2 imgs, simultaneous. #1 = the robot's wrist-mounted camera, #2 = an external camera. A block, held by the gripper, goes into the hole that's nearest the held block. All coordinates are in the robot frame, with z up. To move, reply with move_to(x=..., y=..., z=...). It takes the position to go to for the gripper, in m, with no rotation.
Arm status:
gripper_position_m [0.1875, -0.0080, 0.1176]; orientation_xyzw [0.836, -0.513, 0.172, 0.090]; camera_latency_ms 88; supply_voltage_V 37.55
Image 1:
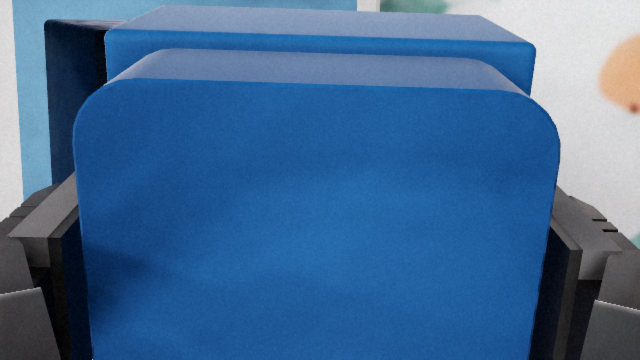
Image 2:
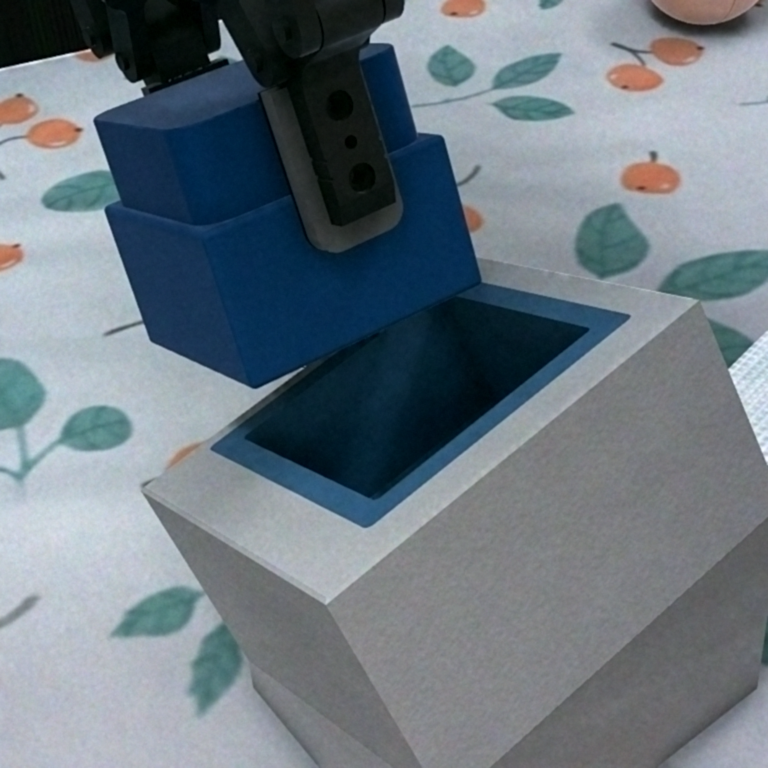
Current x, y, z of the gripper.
[0.1875, -0.0080, 0.1176]
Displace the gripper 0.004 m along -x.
move_to(x=0.1835, y=-0.0080, z=0.1176)
